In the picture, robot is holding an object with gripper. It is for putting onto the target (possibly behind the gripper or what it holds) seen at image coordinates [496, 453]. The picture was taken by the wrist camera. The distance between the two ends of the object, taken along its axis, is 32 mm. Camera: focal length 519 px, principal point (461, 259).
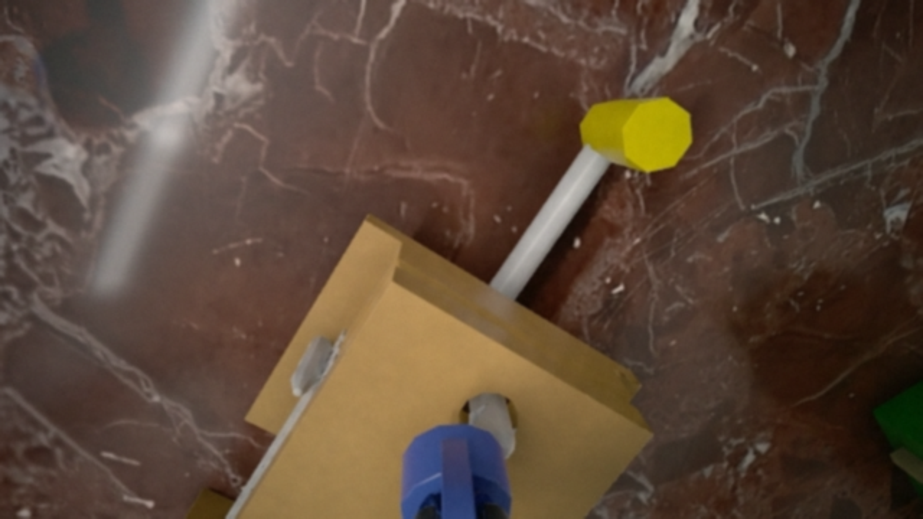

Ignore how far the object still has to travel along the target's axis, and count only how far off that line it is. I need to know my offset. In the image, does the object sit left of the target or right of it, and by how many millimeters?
Left of it, 9.2 mm
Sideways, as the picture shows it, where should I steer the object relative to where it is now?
Further right
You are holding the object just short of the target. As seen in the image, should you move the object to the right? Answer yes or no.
Yes
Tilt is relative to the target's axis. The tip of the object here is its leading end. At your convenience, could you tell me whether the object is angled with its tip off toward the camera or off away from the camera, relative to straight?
Toward
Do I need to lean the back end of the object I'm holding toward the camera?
Yes.
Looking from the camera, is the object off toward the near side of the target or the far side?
Near side
